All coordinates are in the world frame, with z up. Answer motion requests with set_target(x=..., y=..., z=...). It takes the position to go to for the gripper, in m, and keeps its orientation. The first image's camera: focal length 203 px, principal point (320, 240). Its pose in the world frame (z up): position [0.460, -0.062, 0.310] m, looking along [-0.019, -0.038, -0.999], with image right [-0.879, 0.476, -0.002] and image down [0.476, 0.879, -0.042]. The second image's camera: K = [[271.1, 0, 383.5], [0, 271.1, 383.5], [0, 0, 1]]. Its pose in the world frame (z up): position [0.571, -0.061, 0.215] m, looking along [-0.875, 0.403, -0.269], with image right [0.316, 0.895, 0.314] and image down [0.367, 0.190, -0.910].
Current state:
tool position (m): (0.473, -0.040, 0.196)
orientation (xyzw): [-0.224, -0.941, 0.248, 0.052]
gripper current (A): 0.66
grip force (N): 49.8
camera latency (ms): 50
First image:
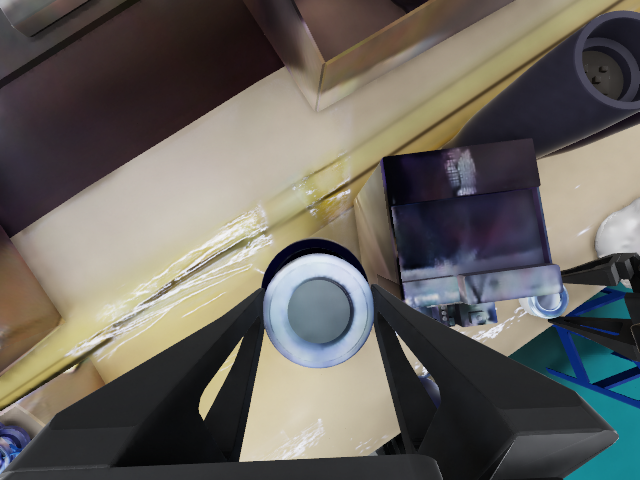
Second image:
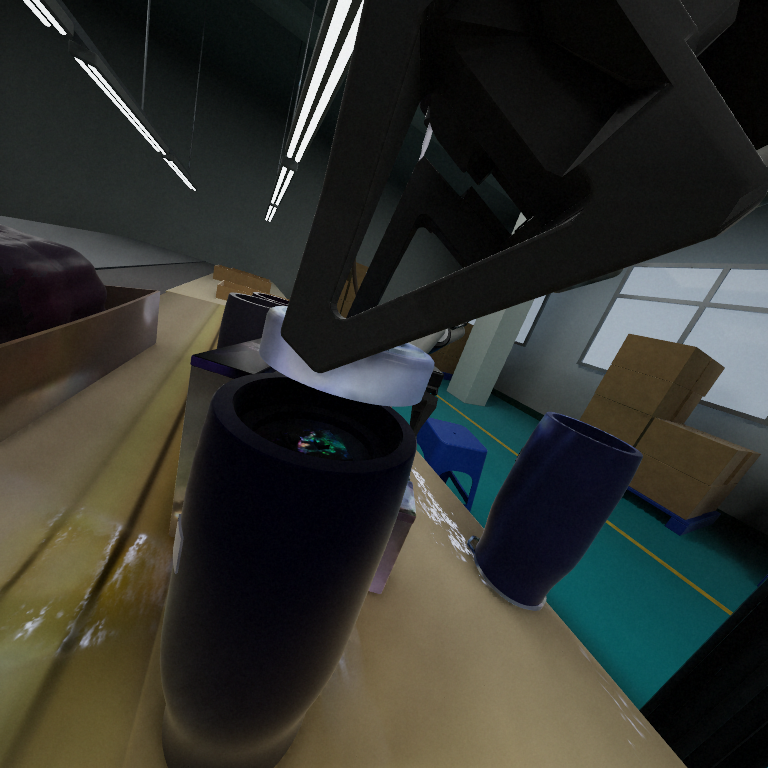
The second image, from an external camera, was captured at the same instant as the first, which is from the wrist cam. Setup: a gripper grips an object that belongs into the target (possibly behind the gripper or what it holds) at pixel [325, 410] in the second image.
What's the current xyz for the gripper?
(0.473, -0.040, 0.196)
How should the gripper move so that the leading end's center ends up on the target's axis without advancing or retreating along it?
set_target(x=0.474, y=-0.043, z=0.196)
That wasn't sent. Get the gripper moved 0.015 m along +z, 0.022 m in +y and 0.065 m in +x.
set_target(x=0.538, y=-0.018, z=0.211)
